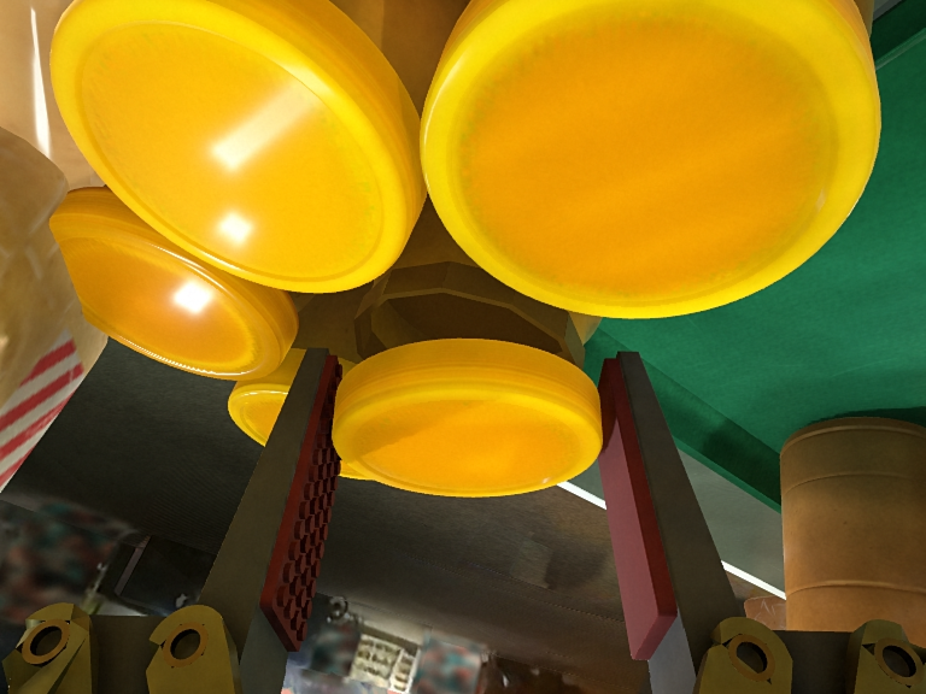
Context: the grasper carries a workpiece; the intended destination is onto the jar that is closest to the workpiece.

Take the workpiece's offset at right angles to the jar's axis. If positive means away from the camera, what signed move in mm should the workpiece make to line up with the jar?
-6 mm

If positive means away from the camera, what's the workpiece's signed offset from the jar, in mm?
+6 mm

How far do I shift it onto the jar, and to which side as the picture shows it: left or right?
4 mm to the left

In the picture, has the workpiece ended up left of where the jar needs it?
No

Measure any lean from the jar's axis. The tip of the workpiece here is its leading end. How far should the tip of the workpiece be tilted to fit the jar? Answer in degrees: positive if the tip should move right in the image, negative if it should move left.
+12°

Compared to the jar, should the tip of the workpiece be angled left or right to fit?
Right.

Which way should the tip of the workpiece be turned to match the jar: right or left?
Right
